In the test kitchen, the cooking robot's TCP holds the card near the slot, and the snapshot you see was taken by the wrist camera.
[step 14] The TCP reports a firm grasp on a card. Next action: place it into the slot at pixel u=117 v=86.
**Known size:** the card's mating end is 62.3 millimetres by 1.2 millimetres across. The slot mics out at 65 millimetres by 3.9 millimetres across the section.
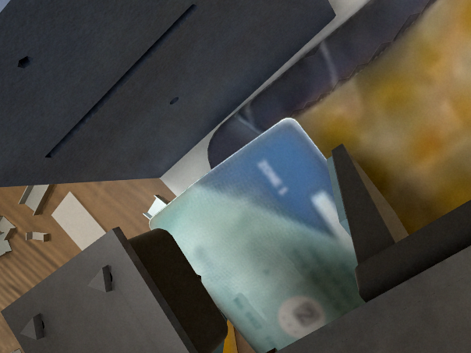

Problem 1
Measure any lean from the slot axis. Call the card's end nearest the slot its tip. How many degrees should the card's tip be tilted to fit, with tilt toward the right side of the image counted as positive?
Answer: 2°
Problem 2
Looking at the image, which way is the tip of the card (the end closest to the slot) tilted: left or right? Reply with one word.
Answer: left
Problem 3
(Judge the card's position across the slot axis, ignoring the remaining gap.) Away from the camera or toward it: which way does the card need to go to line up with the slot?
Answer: toward
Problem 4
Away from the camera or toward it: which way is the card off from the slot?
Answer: away
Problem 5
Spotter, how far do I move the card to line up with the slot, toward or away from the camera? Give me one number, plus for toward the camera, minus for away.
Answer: +21.0 mm
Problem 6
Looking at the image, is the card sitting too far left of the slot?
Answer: No
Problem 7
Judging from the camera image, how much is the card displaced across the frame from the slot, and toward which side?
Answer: 7.6 mm toward the right
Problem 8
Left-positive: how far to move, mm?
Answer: 7.6 mm
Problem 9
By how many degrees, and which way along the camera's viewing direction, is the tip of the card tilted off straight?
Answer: 18° toward the camera
